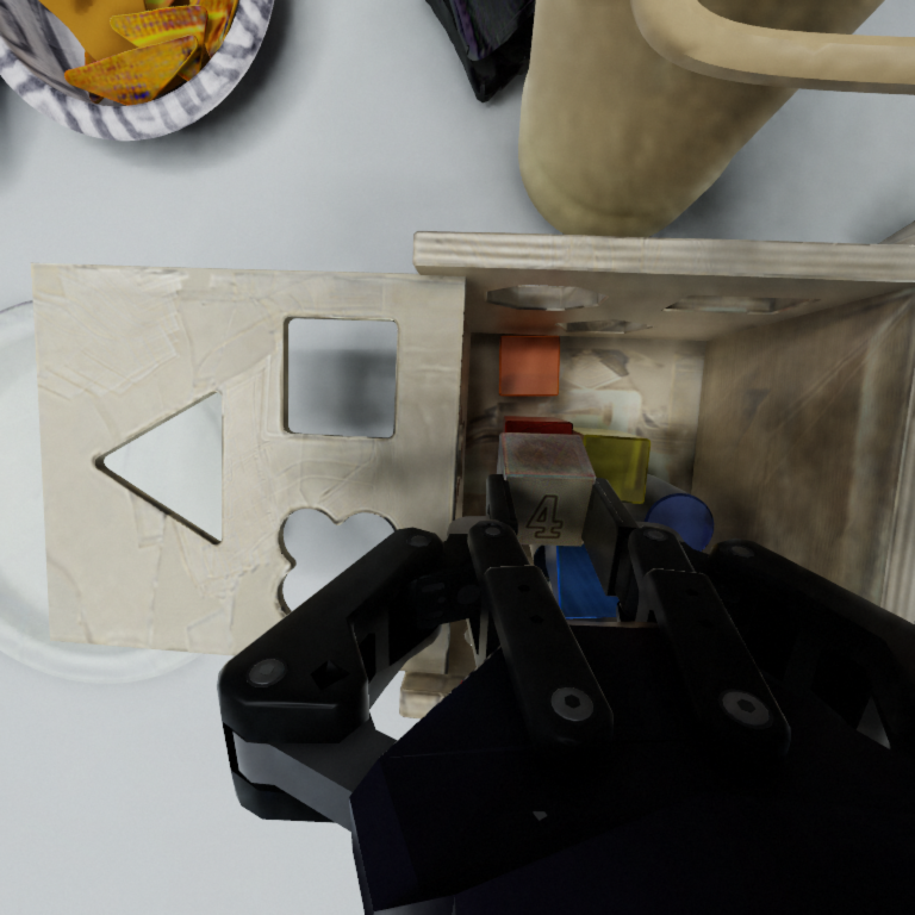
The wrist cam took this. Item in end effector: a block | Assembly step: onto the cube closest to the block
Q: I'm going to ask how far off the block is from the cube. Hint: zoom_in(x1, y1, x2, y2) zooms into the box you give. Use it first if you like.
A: zoom_in(470, 390, 610, 530)
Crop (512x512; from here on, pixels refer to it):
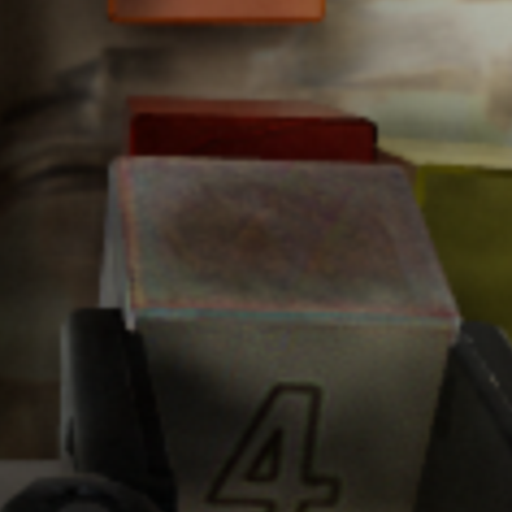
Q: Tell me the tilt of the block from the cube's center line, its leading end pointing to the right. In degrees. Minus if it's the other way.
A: -3
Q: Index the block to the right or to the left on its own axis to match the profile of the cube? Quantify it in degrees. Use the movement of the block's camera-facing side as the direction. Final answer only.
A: left, 1°
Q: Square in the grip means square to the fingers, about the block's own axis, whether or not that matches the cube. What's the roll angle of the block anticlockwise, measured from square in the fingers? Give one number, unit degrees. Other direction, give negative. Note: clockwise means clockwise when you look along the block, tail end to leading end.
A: 0
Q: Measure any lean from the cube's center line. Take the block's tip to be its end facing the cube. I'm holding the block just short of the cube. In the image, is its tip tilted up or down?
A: Up
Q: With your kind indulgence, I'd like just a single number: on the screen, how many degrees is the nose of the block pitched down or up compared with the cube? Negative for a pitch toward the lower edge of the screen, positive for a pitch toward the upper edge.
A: +26°
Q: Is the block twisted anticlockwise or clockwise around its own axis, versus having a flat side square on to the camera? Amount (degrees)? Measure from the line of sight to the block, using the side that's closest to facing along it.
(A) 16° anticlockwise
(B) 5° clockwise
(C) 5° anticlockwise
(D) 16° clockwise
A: D
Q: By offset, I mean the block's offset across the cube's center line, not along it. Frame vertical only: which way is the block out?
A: Toward the bottom
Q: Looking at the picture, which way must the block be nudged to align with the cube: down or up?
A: Up
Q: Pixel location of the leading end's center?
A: [242, 279]
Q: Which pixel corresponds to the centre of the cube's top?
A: [249, 238]
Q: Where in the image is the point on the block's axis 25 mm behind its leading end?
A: [275, 430]
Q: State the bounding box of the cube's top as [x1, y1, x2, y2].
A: [121, 111, 379, 363]
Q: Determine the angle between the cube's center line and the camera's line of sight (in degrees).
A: 8°
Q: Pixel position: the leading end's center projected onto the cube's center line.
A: [269, 267]
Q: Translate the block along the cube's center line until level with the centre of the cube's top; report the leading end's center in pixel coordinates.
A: [224, 249]
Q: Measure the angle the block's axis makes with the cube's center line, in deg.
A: 26°
